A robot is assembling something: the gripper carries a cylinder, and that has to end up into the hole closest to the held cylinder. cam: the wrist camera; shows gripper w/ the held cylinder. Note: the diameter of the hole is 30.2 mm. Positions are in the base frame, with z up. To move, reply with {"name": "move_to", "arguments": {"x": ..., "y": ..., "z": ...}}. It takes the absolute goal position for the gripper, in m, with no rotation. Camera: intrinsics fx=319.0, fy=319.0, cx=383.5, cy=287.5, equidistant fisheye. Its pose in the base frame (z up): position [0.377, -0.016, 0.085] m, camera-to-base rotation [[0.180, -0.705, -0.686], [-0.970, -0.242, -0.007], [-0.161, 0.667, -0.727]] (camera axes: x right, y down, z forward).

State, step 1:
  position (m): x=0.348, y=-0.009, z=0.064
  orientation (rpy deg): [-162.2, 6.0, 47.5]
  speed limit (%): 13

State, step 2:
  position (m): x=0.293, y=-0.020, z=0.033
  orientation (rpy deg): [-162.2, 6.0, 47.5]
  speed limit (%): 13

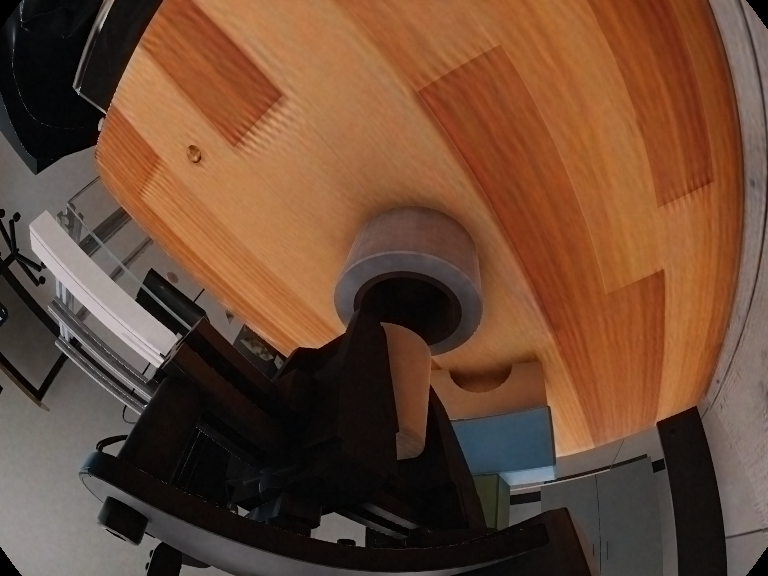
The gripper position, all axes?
x=0.293, y=-0.020, z=0.033
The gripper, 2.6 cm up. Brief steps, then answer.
Now at x=0.293, y=-0.020, z=0.033
Move by x=0.000, y=0.000, z=0.026
x: 0.293 + 0.000 = 0.293
y: -0.020 + 0.000 = -0.020
z: 0.033 + 0.026 = 0.059
Answer: {"name": "move_to", "arguments": {"x": 0.293, "y": -0.020, "z": 0.059}}
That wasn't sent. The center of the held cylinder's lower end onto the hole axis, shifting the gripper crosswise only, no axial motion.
{"name": "move_to", "arguments": {"x": 0.301, "y": -0.023, "z": 0.033}}
